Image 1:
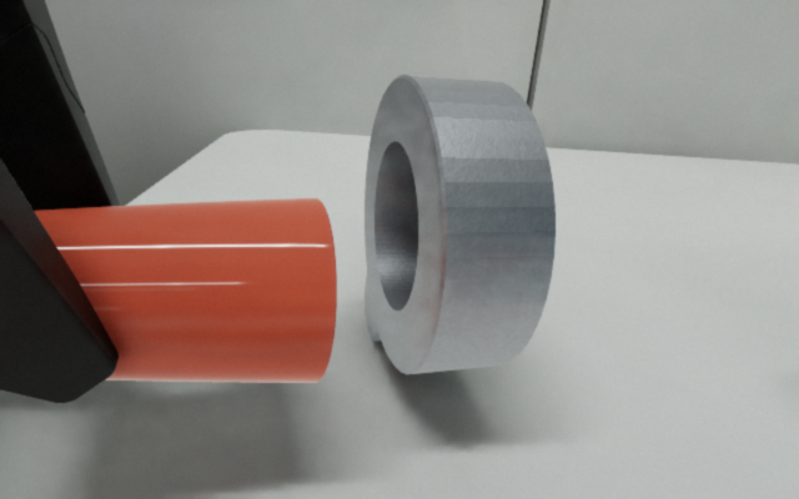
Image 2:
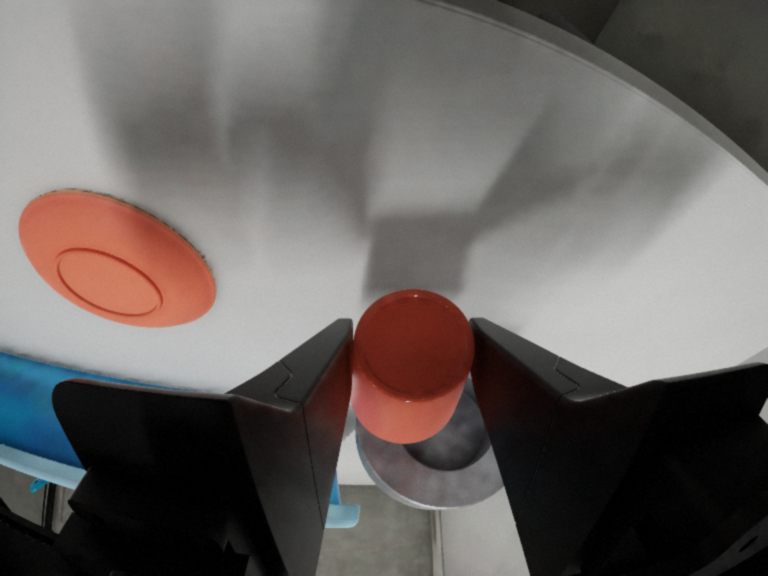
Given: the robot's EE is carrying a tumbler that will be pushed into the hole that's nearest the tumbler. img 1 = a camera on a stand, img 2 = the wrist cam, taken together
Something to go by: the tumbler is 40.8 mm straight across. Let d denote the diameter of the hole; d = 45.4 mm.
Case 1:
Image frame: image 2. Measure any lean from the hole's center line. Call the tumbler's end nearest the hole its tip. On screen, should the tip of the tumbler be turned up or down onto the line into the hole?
down
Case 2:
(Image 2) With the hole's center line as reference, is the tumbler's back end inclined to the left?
yes
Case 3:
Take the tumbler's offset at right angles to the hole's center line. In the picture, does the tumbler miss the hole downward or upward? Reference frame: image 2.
It misses upward in the picture.
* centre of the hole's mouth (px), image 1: (393, 226)
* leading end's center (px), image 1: (314, 289)
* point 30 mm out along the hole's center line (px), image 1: (279, 228)
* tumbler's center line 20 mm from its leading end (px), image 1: (219, 290)
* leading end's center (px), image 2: (404, 390)
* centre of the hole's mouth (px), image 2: (447, 419)
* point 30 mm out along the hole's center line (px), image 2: (466, 400)
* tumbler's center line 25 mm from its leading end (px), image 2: (408, 372)
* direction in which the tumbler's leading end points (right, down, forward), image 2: [0.00, 0.47, 0.88]
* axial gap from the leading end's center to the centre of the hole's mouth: 23.5 mm
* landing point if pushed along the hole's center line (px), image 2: (396, 406)
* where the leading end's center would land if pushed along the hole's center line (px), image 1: (413, 284)
